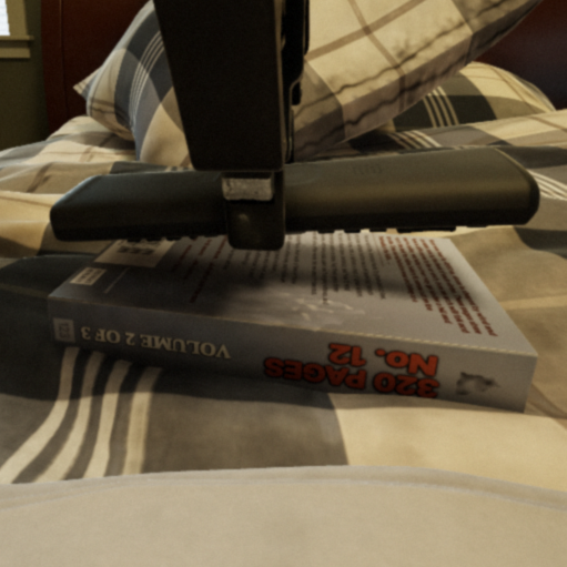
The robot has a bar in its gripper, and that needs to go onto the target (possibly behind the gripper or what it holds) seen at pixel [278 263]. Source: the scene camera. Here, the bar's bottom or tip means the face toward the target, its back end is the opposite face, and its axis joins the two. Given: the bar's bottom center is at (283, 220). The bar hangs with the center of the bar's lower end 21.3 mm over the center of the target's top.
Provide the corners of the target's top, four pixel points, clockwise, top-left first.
(45, 297), (141, 215), (449, 238), (541, 355)
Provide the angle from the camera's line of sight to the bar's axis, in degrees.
66°
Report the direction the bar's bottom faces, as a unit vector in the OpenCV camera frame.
[0.14, 0.92, 0.37]
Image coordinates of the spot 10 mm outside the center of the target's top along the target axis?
(279, 242)
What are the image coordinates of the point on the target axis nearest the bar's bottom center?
(281, 219)
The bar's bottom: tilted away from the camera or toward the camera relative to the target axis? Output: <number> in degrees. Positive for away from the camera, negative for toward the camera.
5
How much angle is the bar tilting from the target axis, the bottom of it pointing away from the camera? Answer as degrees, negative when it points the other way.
5
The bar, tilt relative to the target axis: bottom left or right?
Right
